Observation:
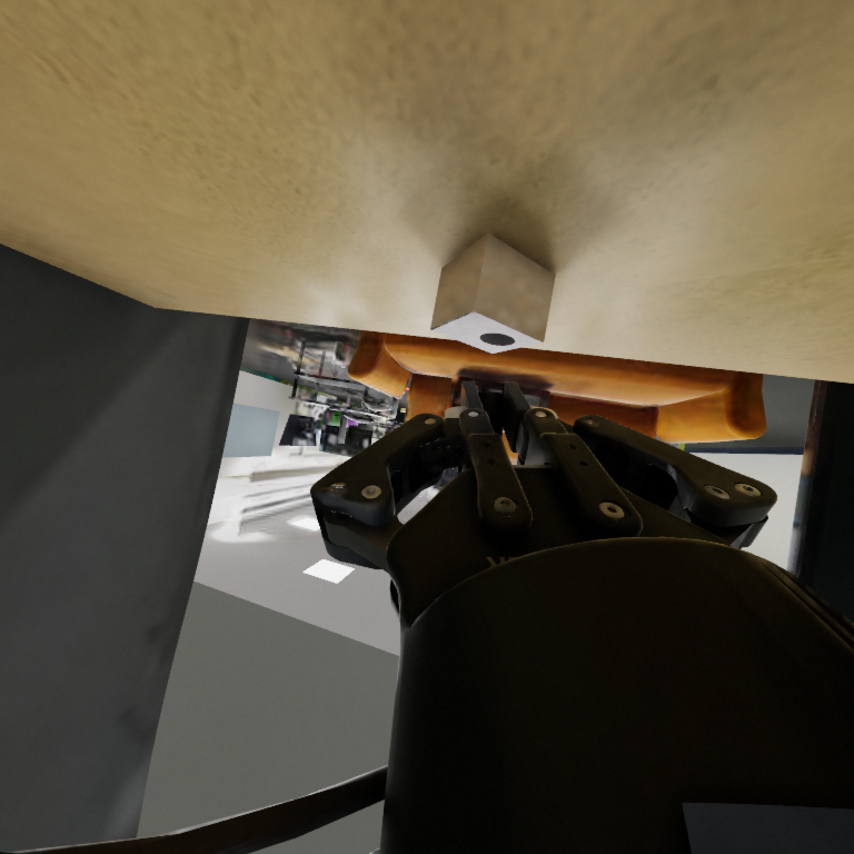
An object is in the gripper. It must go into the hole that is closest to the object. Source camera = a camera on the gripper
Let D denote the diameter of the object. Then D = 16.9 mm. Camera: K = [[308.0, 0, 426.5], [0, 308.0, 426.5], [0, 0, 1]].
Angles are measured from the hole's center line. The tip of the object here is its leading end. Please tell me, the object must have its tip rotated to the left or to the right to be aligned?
To the right.
